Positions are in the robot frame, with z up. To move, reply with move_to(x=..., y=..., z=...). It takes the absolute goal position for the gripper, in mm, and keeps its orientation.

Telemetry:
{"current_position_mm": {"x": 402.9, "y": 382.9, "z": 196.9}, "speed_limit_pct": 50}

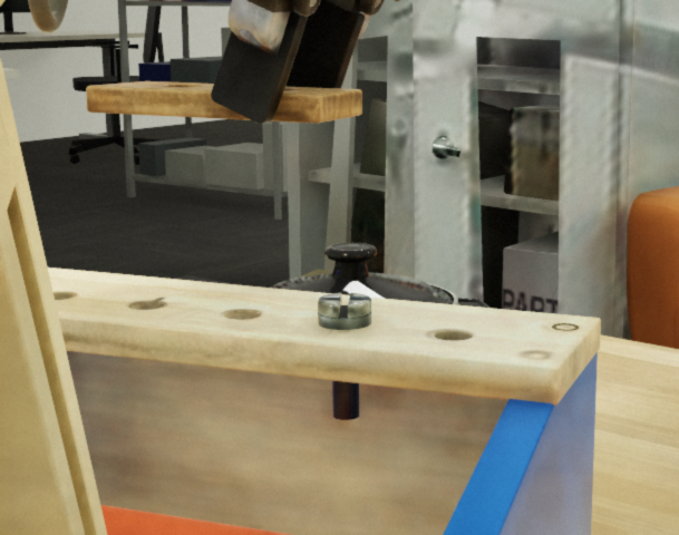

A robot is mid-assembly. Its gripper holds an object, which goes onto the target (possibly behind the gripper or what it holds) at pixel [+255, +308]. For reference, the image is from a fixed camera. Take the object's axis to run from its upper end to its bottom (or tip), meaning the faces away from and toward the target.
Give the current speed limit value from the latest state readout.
50%
